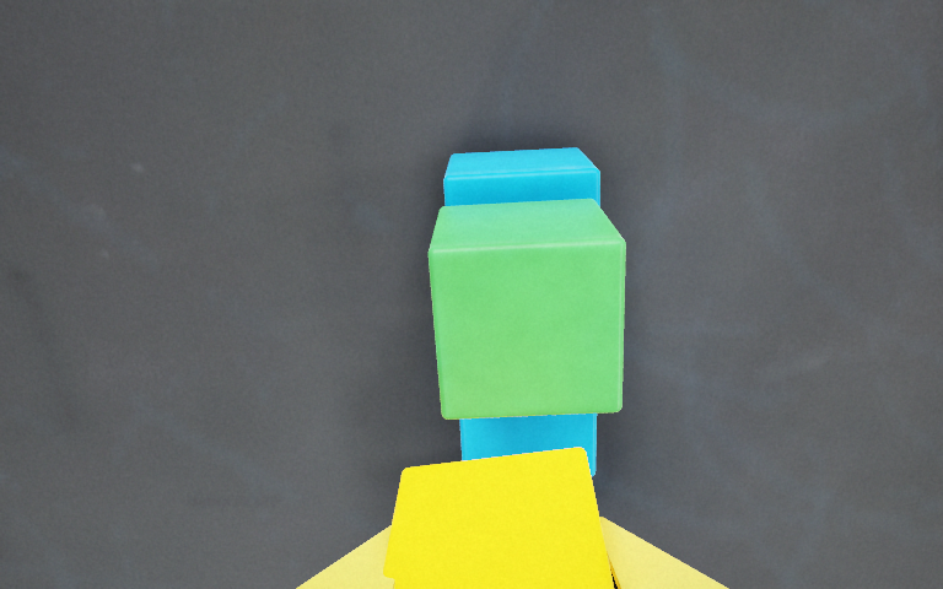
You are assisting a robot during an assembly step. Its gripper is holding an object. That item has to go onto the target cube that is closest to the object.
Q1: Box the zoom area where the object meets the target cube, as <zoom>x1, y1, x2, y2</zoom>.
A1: <zoom>320, 209, 700, 589</zoom>
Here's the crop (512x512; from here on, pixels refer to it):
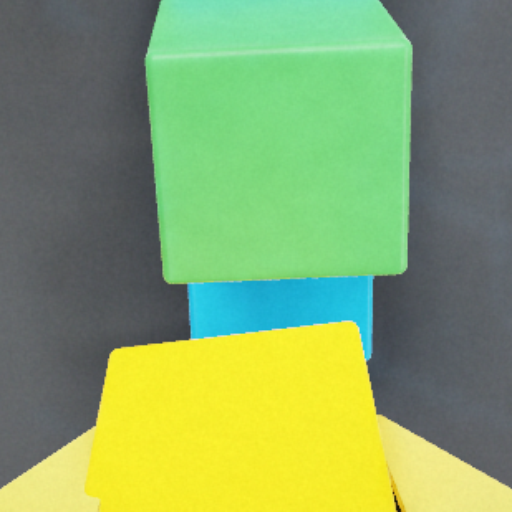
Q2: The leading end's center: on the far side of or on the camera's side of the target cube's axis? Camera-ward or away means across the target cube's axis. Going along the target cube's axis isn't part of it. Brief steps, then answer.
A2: Leading end at (249, 426), target cube at (280, 288)
Gap along the axis ≈ 33.6 mm
Pushed straight on, it lands at (242, 286)
Its miss has a component of 4.6 px towards the camera
Scale that way ≈ 5.38 px/mm
Offset = 4.6 / 5.38 = 0.9 mm
So: Camera's side
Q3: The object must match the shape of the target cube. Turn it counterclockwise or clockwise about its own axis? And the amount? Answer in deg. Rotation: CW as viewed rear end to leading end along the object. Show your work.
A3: Across its leading end, its midline runs from (133, 439) to (369, 413)
Matched to the target cube, that would run from (131, 428) to (369, 425)
So it's rolled about 7° counterclockwise
So: Clockwise, 7°
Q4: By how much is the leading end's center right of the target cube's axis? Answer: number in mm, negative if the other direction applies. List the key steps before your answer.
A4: Leading end at (249, 426), target cube at (280, 288)
Gap along the axis ≈ 33.6 mm
Pushed straight on, it lands at (242, 286)
Its miss has a component of 37.5 px left
Scale that way ≈ 6.21 px/mm
Offset = 37.5 / 6.21 = 6.0 mm
So: -6.0
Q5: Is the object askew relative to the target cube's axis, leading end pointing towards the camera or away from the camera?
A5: Towards
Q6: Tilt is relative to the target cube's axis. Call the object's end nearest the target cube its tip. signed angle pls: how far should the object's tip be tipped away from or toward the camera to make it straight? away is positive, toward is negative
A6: +3°
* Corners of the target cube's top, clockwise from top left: (181, 207), (376, 200), (373, 364), (191, 369)
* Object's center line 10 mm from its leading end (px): (251, 488)
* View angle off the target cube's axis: 32°
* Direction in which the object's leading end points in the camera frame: [0.03, -0.40, 0.92]
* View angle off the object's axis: 43°
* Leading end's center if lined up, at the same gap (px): (298, 429)
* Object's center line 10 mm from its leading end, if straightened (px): (252, 485)
